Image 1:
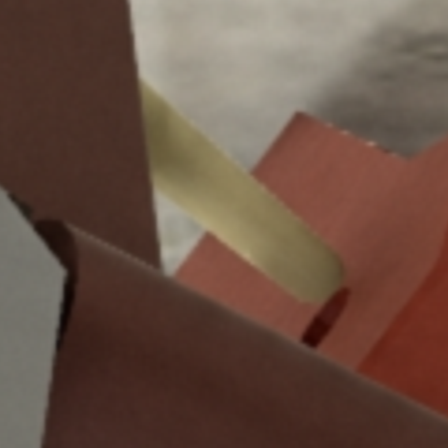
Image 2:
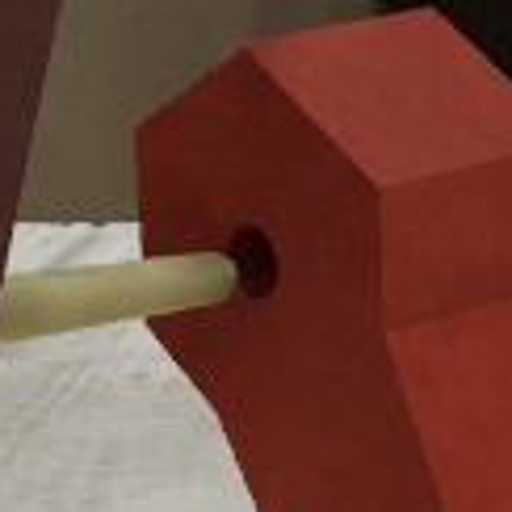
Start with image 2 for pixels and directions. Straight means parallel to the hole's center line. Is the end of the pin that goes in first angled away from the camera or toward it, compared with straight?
toward
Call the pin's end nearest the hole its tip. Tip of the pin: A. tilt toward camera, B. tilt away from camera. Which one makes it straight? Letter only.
B
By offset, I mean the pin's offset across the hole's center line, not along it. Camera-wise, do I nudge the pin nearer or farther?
nearer
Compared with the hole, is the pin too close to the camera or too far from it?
Too far
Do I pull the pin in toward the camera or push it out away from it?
Pull it in toward the camera, 1.9 mm.
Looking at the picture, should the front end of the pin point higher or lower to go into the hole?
higher
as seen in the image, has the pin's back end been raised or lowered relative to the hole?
it's been raised.
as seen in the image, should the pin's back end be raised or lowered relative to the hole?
it should be lowered.
